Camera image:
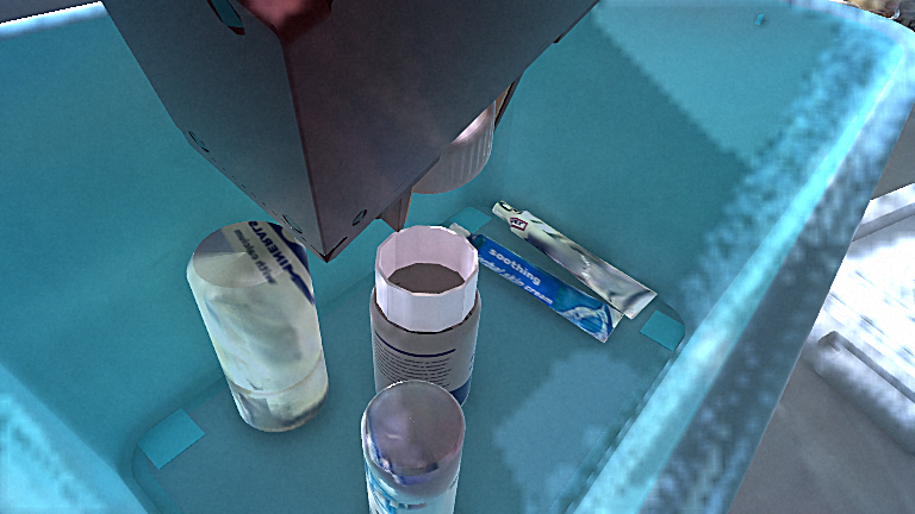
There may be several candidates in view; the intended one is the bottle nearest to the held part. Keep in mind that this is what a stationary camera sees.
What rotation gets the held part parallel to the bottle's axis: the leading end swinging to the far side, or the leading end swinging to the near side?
Near side
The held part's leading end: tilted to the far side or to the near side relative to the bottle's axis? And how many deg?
Far side, 22 degrees
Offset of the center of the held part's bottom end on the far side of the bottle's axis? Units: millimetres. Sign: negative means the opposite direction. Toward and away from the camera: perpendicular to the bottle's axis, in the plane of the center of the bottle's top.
+22
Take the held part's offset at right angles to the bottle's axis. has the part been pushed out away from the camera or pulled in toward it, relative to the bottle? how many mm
pushed out away from the camera, 22 mm
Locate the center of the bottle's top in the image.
(427, 258)
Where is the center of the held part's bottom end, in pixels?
(428, 140)
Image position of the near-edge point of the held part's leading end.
(428, 194)
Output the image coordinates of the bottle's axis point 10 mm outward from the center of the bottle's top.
(428, 239)
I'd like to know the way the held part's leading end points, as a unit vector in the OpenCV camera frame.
[-0.02, 0.42, 0.91]
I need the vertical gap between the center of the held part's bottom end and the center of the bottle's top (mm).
39 mm
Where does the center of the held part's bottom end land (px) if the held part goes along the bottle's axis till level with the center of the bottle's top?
(426, 221)
